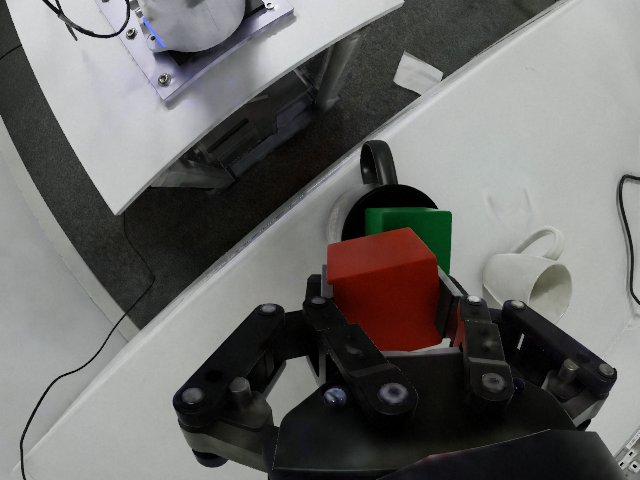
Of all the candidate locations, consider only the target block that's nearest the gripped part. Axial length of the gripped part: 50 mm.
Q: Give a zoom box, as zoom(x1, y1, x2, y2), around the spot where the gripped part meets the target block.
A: zoom(270, 130, 560, 420)
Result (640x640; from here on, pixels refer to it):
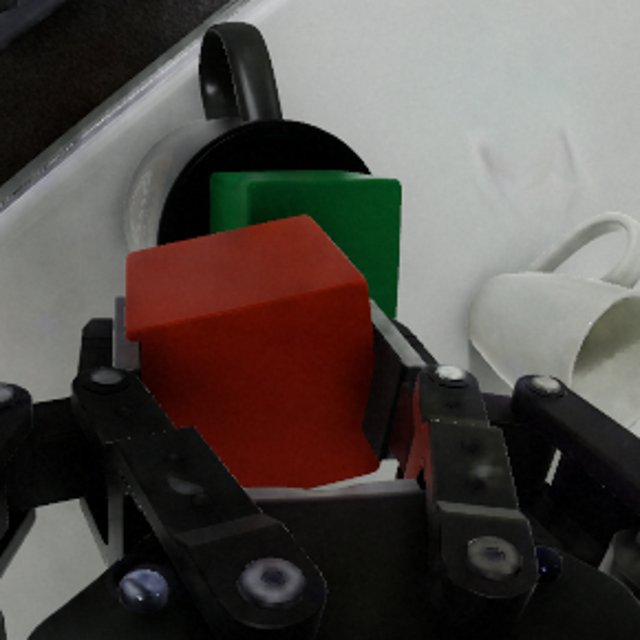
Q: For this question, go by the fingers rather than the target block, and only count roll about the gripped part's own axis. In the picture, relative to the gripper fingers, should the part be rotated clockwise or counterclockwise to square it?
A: It should be rotated clockwise.
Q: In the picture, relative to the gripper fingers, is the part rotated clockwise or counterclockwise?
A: It's rotated counterclockwise.
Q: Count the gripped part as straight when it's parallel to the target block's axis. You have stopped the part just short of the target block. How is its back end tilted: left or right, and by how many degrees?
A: Left, 6.6°
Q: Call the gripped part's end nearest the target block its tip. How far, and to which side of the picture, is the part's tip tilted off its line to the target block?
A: 6.6° to the right
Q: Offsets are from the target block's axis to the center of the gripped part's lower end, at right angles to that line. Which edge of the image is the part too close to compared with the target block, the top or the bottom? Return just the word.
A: bottom
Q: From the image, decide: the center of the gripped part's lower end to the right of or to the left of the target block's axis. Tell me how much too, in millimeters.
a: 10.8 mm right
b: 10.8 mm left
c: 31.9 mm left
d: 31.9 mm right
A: c
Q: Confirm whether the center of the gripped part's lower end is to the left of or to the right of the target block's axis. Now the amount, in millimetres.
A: Left, 31.9 mm
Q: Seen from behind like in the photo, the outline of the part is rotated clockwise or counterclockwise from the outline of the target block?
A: counterclockwise
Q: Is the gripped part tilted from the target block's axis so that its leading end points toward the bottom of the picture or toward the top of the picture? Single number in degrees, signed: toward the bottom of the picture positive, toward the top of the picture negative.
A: -8.9
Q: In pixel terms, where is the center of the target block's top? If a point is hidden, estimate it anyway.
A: [328, 264]
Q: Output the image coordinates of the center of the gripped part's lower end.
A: [233, 315]
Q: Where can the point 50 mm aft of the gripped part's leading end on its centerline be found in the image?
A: [265, 412]
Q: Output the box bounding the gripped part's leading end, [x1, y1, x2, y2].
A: [124, 212, 329, 408]
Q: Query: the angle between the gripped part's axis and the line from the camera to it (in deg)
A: 25.4°
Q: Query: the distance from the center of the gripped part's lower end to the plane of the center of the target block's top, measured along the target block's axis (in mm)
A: 10.5 mm
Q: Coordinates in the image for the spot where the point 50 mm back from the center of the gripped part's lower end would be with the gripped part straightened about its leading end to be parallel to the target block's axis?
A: [295, 377]
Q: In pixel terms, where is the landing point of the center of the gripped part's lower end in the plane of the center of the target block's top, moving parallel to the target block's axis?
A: [223, 305]
